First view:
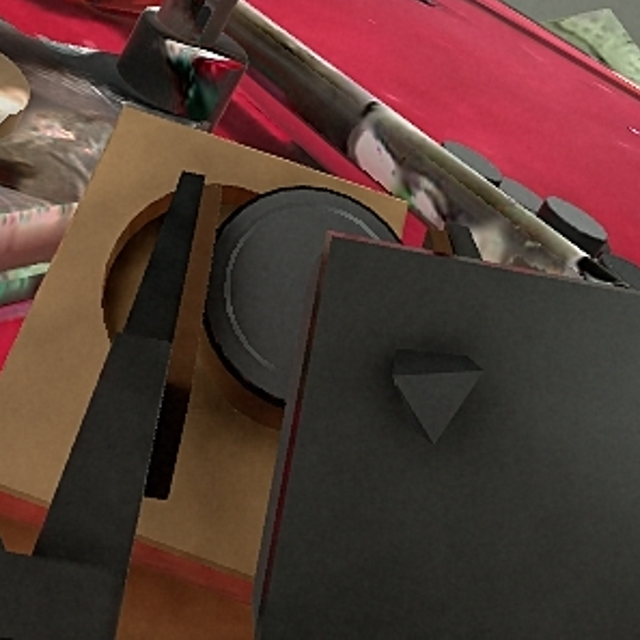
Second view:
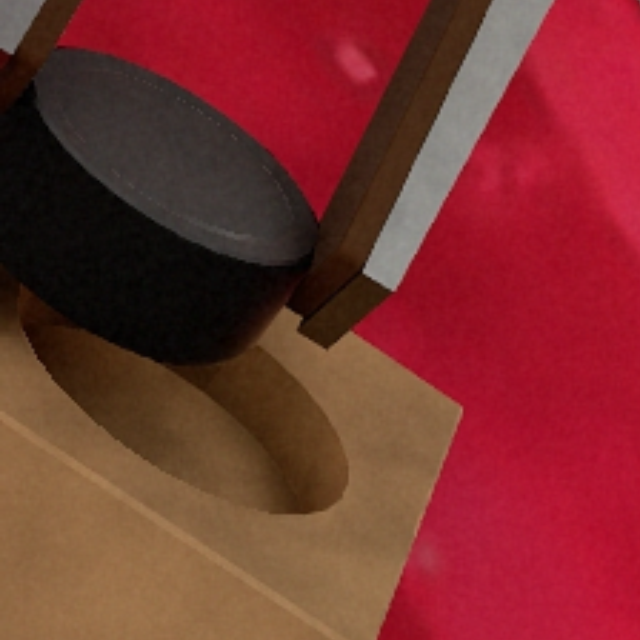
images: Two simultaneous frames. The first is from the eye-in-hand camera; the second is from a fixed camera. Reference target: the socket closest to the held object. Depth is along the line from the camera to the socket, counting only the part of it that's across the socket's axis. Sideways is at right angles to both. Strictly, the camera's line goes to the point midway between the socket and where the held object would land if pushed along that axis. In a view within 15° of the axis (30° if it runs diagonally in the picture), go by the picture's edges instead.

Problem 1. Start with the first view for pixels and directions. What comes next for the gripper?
Move the held object 14 mm left. Then slide it straight in.
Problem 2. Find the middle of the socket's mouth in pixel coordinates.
(216, 289)
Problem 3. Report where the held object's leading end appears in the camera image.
(297, 320)
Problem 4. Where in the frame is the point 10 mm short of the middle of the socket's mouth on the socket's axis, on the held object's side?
(223, 268)
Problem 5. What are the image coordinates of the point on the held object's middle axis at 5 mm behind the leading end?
(302, 309)
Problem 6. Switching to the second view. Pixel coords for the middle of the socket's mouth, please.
(187, 385)
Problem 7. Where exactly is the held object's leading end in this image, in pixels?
(104, 258)
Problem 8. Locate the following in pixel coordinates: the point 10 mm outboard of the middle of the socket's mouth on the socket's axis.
(240, 310)
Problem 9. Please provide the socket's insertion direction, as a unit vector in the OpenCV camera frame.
[-0.58, 0.76, 0.28]
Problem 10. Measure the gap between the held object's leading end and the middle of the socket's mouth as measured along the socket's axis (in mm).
5 mm
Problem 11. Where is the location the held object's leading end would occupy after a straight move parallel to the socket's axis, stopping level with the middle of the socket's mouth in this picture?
(76, 299)
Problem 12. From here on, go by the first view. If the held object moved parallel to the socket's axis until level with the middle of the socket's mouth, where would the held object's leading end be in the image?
(291, 330)
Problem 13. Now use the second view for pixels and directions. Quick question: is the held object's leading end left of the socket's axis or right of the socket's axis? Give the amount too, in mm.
left, 14 mm
